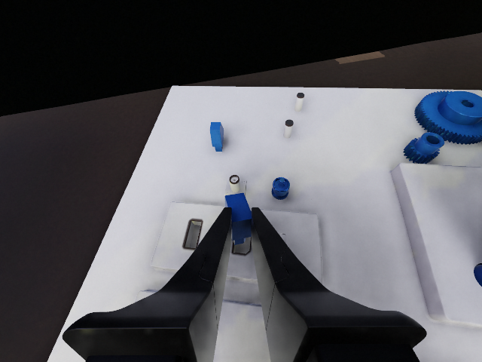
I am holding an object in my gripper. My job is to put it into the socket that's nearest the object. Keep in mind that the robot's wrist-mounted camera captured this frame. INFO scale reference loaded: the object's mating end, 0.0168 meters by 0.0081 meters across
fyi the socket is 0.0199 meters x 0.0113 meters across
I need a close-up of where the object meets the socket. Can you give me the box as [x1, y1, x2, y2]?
[170, 160, 270, 260]
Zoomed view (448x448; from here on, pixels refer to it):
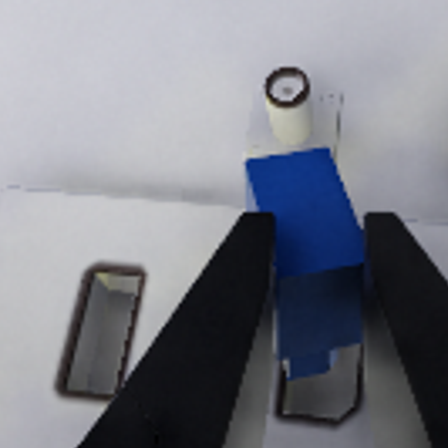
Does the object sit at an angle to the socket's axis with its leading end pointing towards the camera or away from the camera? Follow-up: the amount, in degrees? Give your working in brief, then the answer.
If it were straight, the object would be seen about 17° from end-on
It's seen about 35° from end-on
Its back end leans 35 - 17 = 18° away from the camera, so its leading end points towards the camera
=> towards, 18°
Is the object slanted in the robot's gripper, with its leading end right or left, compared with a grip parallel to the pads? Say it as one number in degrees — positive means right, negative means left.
0
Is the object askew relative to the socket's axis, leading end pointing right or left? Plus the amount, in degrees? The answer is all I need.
left, 10°
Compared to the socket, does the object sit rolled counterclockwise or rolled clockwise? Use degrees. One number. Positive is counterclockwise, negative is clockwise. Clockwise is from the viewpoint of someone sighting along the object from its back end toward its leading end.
21
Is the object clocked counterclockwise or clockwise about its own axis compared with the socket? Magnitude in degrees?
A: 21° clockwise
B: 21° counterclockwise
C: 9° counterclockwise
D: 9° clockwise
B
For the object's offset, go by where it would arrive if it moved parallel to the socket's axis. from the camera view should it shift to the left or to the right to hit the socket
to the right
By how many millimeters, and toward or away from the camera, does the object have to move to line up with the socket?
0.9 mm toward the camera.
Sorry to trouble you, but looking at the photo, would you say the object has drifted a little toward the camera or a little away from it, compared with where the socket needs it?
away
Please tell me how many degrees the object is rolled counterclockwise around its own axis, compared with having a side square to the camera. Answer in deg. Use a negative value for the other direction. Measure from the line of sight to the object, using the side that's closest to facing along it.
15
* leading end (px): [301, 327]
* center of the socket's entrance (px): [324, 353]
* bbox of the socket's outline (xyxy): [282, 291, 362, 418]
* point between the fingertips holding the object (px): [308, 242]
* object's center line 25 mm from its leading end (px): [304, 213]
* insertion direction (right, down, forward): [0.07, 0.50, 0.86]
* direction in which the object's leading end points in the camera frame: [-0.03, 0.76, 0.65]
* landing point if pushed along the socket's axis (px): [308, 351]
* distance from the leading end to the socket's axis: 2.5 mm
